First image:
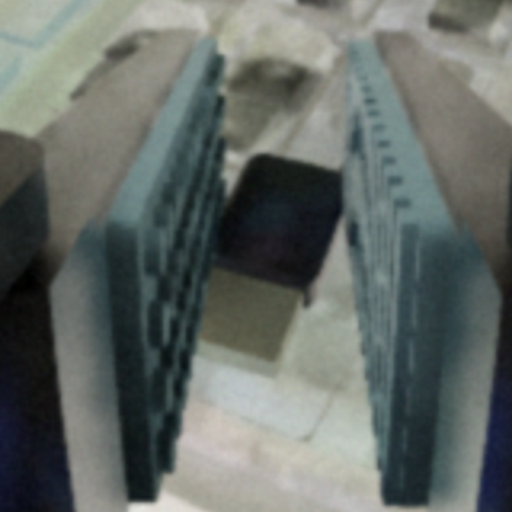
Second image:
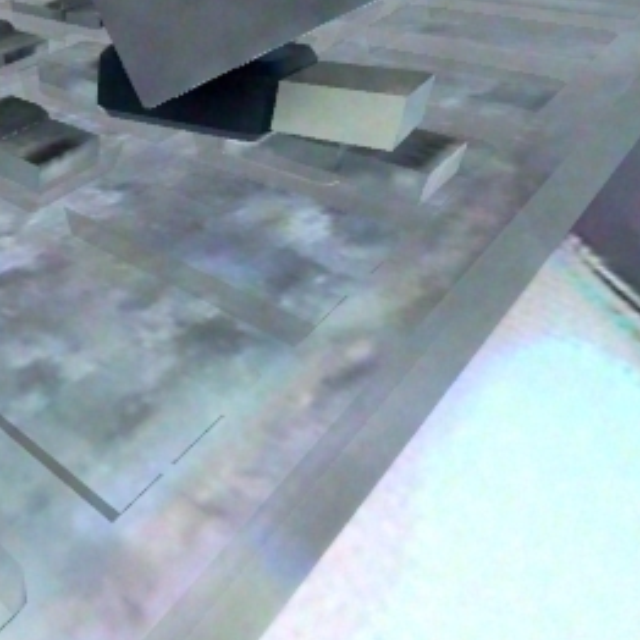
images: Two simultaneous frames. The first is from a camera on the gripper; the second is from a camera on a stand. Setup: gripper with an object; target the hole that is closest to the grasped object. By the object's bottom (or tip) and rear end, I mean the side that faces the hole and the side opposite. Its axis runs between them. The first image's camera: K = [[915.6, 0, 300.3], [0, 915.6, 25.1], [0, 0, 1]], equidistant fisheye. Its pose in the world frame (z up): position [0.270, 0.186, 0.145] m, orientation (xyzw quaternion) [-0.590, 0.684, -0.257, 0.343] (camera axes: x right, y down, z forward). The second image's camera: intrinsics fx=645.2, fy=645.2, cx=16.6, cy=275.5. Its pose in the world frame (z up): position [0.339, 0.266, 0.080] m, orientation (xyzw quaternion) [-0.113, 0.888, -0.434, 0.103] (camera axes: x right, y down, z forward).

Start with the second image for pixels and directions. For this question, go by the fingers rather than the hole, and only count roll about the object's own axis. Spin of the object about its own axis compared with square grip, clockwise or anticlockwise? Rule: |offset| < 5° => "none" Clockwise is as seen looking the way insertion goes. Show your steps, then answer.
Across its bottom, its midline runs from (121, 102) to (403, 150)
Square in the fingers, that would run from (106, 110) to (405, 137)
So it's rolled about 18° clockwise
Final answer: clockwise

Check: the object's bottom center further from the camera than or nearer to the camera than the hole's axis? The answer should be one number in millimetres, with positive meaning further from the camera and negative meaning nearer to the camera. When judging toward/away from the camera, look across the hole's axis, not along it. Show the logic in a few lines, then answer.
The second image: bottom at (245, 123), hole at (216, 216)
The first image: bottom at (267, 275), hole at (299, 313)
Let g be the gap along the axis, d the offset away from the second image's camera, and s the offset to the right in the second image
s ≈ 1.7 mm
In the second image it looks 9.6 mm out along the axis: 0.85 g + 0.53 d - 0.01 s = 9.6
In the first image it looks -2.3 mm across the axis (right is positive): 0.98 d - 0.21 s = -2.3
Solving: g = 12.6 mm, d = -2.0 mm
Final answer: -2.0

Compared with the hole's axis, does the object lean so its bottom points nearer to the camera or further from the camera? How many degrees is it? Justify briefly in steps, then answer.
If it were straight, the object would be seen about 66° from end-on
It's seen about 76° from end-on
Its rear end leans 76 - 66 = 10° further from the camera, so its bottom points nearer to the camera
Final answer: nearer, 10°

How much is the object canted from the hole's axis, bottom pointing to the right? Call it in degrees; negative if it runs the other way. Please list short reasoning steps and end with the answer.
Bottom at (245, 123)
10 mm back along its center line: (262, 18)
If it were straight, that would be at (259, 22)
The difference has a component of 3.2 px to the right
At about 11.34 px/mm, that's 3.2 / 11.34 = 0.3 mm
Its rear end leans asin(0.3 / 10) = 2° that way, so its bottom points to the left
Final answer: -2

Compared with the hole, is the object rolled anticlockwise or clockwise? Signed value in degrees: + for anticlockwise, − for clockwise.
9

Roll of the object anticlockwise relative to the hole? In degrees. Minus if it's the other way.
9

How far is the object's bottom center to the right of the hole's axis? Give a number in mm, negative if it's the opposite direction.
1.7

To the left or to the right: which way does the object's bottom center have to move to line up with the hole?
left
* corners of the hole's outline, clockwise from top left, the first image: (294, 203), (413, 238), (305, 443), (176, 389)
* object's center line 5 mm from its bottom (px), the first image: (267, 253)
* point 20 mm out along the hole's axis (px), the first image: (271, 227)
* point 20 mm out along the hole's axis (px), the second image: (237, 43)
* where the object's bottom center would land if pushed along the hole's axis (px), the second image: (231, 227)
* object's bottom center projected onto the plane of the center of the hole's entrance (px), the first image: (285, 326)

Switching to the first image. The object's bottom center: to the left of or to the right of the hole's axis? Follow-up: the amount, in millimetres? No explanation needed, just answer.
left, 2.3 mm

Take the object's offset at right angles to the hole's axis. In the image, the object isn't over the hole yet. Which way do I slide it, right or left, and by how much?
Right, 2.3 mm
